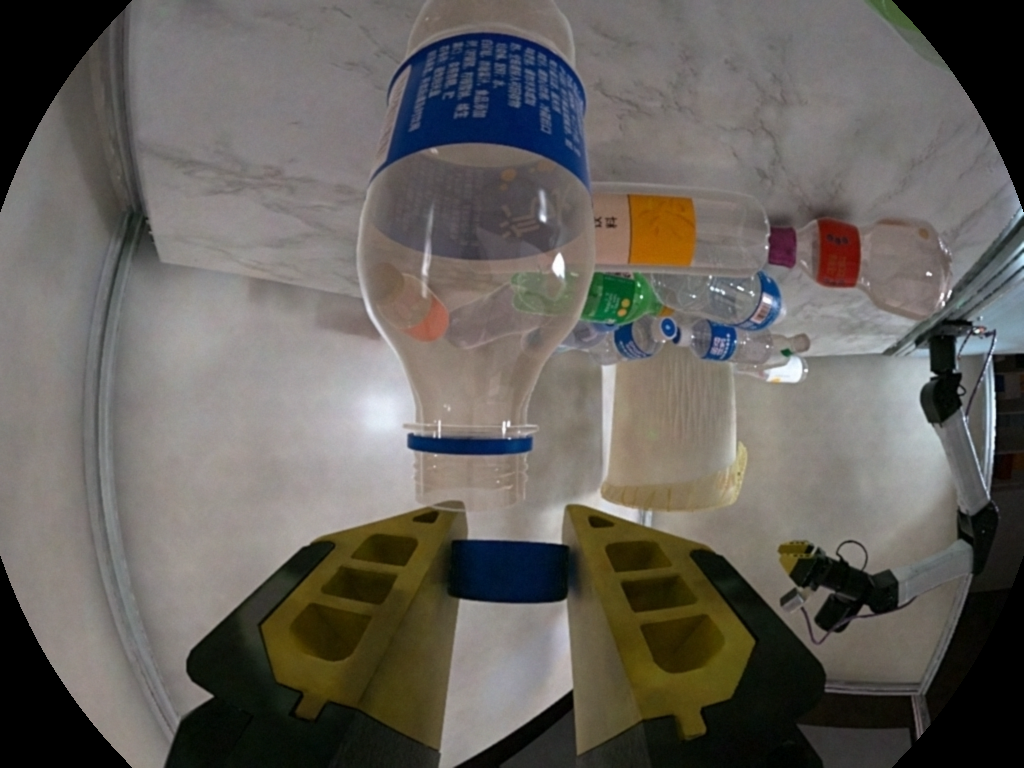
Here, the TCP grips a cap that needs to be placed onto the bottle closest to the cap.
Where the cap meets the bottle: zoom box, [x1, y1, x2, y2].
[280, 410, 620, 750]
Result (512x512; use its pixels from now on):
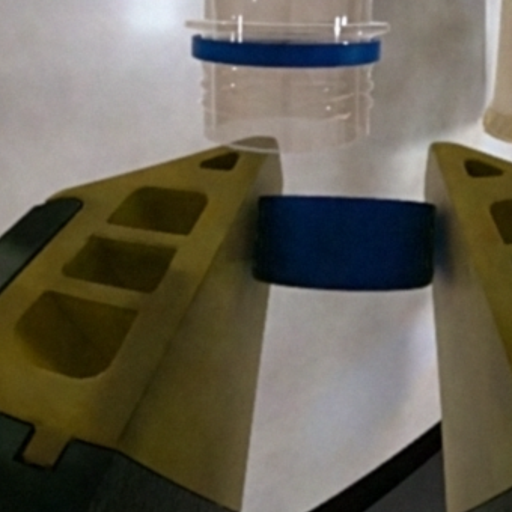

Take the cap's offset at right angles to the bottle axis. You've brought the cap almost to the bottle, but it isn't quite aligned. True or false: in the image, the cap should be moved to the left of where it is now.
True

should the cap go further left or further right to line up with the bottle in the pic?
further left

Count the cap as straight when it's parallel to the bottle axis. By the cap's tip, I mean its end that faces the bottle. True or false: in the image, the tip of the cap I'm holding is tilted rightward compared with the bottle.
True

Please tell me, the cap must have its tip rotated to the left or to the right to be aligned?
To the left.

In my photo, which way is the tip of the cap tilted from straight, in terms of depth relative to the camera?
Away from the camera
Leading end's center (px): (343, 205)
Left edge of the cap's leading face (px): (250, 198)
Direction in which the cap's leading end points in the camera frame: [0.04, -0.87, 0.50]
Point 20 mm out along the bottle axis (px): (284, 252)
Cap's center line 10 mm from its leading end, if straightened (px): (341, 262)
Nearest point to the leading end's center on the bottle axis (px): (284, 200)
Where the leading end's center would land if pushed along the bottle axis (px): (345, 136)
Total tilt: 25 degrees
